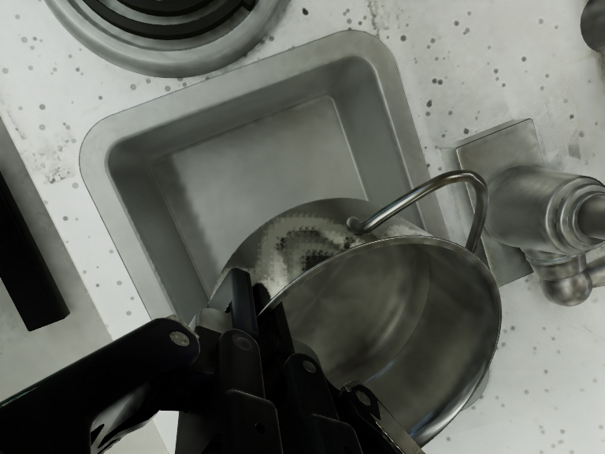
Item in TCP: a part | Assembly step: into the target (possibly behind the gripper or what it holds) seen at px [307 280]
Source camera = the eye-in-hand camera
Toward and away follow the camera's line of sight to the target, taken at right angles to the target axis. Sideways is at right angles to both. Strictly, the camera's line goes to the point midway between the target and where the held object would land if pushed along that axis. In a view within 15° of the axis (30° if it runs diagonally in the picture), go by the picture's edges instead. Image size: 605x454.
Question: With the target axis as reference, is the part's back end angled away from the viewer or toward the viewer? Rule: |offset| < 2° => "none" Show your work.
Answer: If it were straight, the part would be seen about 21° from end-on
It's seen about 41° from end-on
Its back end leans 41 - 21 = 20° away from the viewer, so its leading end points toward the viewer
=> Away
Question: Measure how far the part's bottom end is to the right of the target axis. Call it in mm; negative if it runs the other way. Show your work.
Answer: Leading end at (317, 296), target at (307, 280)
Gap along the axis ≈ 33.7 mm
Pushed straight in, it lands at (307, 279)
Its miss has a component of 0.8 px to the right
Scale that way ≈ 1.65 px/mm
Offset = 0.8 / 1.65 = 0.5 mm
=> 0.5
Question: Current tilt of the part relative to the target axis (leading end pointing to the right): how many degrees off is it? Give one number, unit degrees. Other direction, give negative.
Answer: -4
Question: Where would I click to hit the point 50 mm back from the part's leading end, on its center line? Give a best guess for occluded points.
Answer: (361, 360)
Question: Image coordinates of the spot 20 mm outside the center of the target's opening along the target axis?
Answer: (312, 289)
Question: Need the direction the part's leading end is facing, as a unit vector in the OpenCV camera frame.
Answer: [-0.35, -0.41, 0.84]
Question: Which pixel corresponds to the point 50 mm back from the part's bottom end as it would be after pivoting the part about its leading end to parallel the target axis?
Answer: (337, 334)
